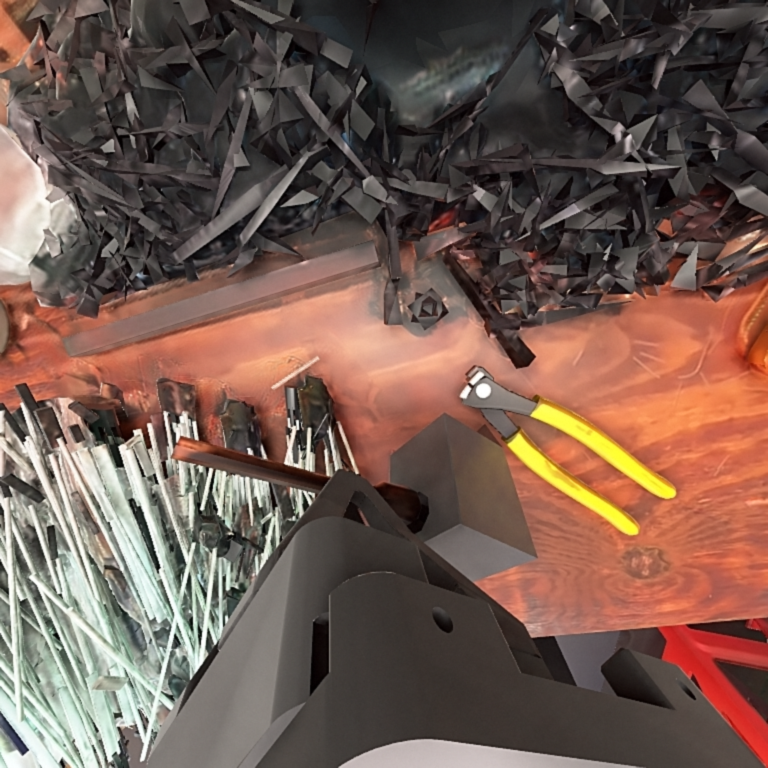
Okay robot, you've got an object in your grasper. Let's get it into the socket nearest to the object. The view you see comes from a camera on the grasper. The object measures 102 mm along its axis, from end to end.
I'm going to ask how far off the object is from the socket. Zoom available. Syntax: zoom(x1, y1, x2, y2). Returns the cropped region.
zoom(310, 400, 470, 560)
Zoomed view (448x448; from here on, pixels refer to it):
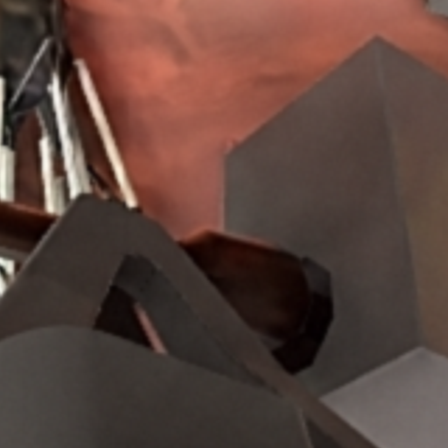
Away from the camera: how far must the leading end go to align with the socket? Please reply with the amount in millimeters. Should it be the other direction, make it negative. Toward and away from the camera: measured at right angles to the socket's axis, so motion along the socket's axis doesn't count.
-0.5
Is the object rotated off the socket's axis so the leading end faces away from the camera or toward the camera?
away
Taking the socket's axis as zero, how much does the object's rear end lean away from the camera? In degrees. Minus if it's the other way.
-3
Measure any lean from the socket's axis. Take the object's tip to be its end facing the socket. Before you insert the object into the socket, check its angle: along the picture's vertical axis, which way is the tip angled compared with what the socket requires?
Up
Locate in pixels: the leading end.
(289, 302)
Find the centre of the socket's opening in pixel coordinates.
(293, 316)
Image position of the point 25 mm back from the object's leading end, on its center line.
(166, 271)
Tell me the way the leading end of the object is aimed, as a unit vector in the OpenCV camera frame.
[0.81, 0.37, 0.45]
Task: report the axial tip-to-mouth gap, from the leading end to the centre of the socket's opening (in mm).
1.4 mm
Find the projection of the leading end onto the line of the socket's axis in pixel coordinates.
(287, 314)
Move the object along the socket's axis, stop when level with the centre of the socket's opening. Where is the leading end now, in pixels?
(295, 305)
